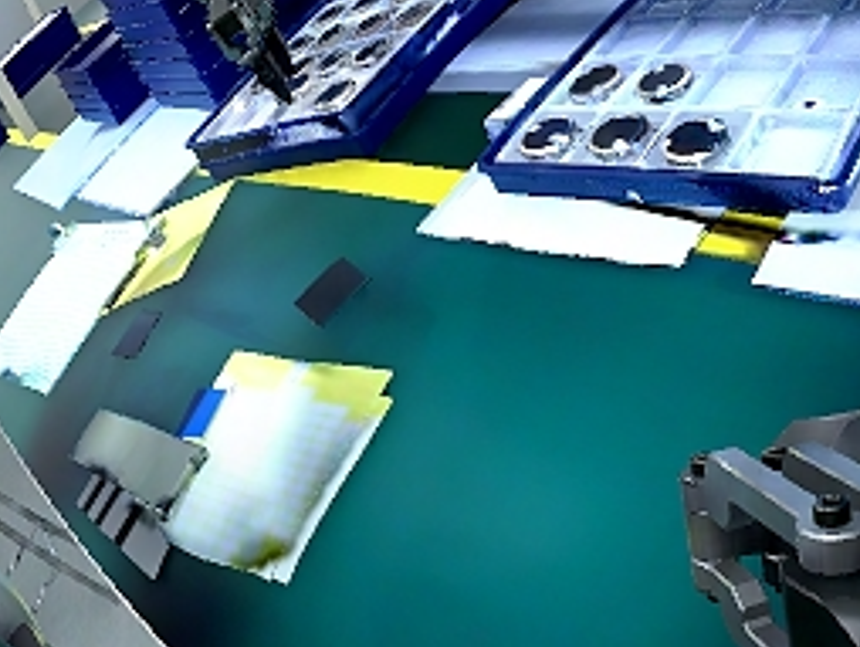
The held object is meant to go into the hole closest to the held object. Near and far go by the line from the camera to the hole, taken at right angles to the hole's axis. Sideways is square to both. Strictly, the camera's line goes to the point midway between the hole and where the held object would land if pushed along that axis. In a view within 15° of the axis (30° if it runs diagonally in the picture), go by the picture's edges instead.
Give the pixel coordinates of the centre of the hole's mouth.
[296, 102]
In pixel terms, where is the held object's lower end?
[296, 94]
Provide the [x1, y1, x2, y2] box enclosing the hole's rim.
[261, 79, 331, 125]
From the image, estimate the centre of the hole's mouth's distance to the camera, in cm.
92.7 cm
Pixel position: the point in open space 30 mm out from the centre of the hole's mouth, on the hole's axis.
[282, 76]
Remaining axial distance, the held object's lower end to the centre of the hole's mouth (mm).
Unclear from this far: about 0 to 14 mm. A closer look would settle it.
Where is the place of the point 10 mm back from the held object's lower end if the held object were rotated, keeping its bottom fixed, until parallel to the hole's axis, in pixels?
[292, 86]
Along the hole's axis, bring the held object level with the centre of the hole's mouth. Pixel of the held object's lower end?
[297, 97]
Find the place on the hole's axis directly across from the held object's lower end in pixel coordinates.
[294, 99]
